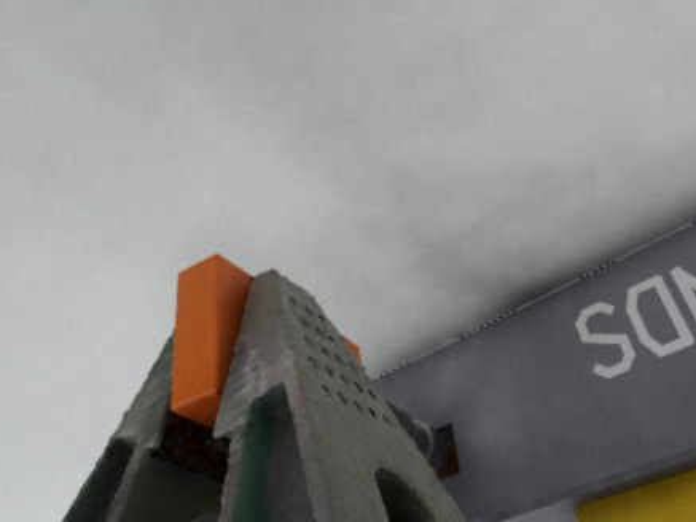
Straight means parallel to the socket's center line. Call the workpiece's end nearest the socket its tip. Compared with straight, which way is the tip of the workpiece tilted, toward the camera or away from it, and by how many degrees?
Away from the camera, 13°
